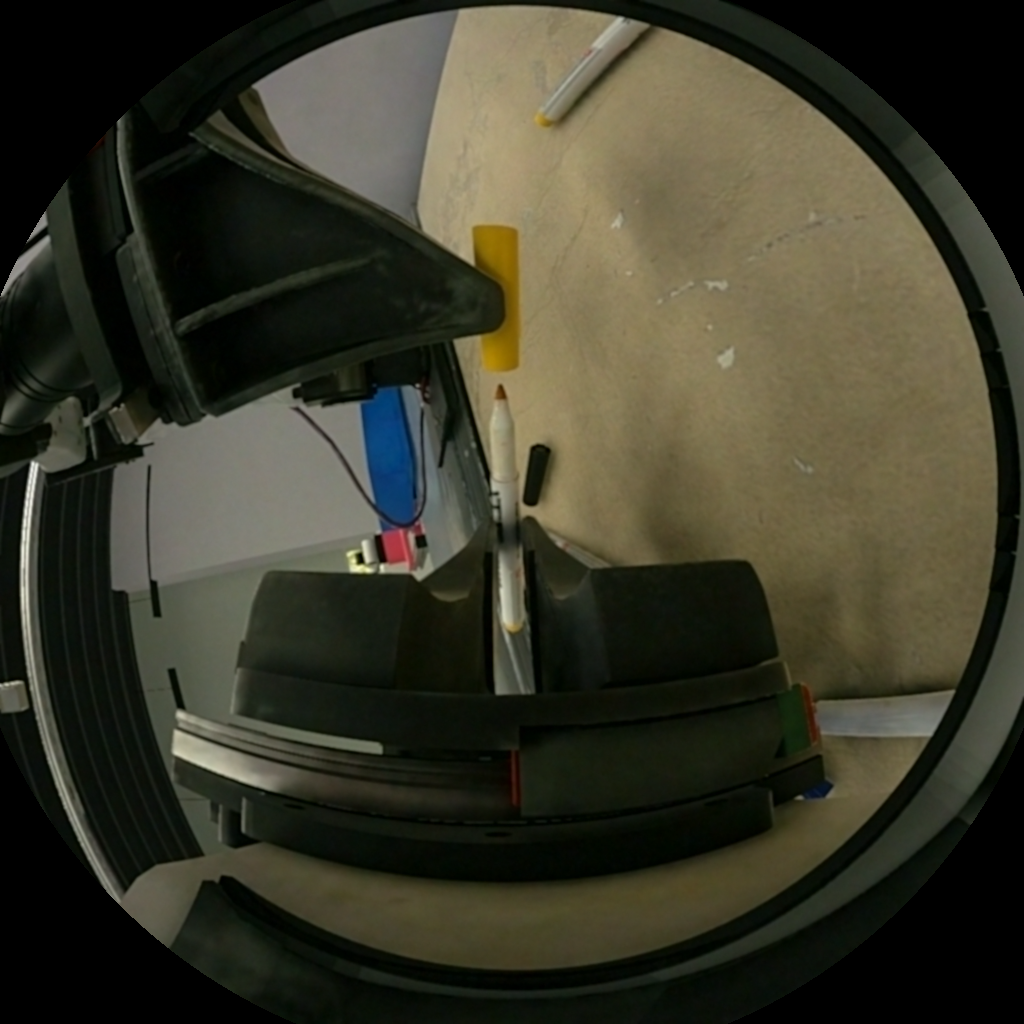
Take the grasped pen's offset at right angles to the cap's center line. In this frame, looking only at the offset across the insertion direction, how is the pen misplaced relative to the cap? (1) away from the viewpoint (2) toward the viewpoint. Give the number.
2
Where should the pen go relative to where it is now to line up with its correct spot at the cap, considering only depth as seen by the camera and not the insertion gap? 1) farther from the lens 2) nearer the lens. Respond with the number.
1
